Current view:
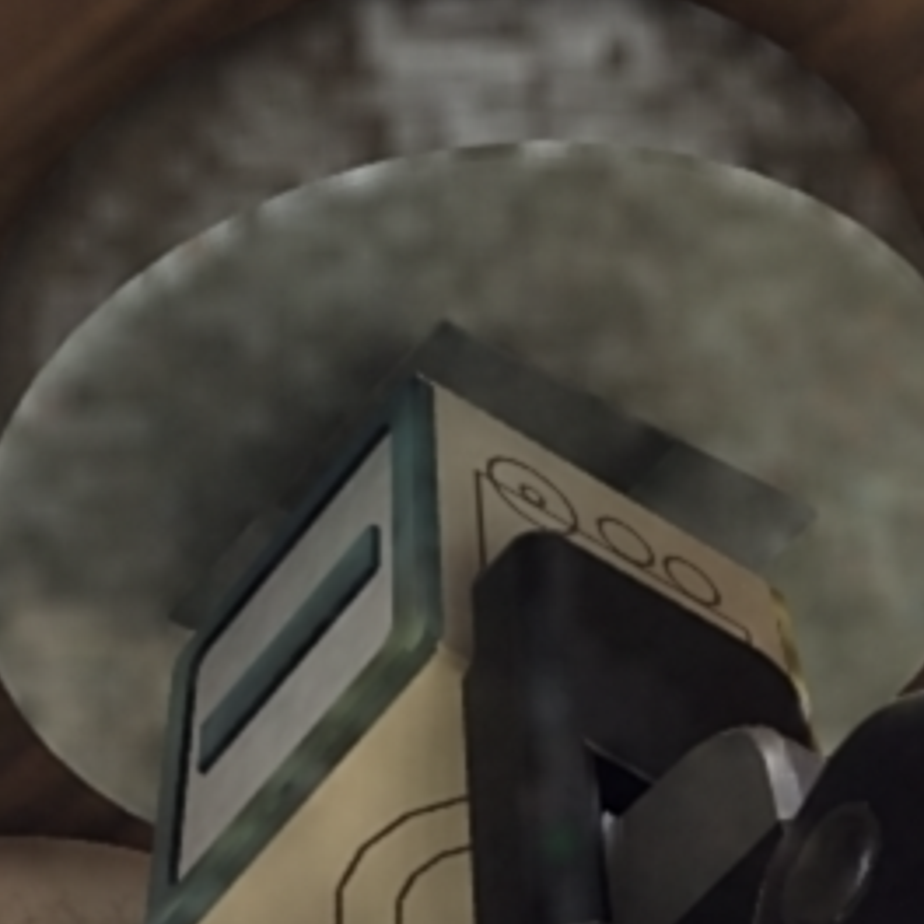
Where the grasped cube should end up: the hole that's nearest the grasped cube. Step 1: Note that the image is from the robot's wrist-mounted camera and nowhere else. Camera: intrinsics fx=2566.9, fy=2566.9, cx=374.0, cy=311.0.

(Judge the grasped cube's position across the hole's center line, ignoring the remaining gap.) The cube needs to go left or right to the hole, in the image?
Right

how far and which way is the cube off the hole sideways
2 mm left

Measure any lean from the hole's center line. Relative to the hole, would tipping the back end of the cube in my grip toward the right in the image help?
Yes

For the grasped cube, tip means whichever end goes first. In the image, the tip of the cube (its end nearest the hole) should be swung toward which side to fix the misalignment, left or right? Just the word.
left

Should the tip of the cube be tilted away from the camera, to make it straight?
No

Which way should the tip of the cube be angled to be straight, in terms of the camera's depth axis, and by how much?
Toward the camera, 10.9°

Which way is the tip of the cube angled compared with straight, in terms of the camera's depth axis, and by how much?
Away from the camera, 10.9°
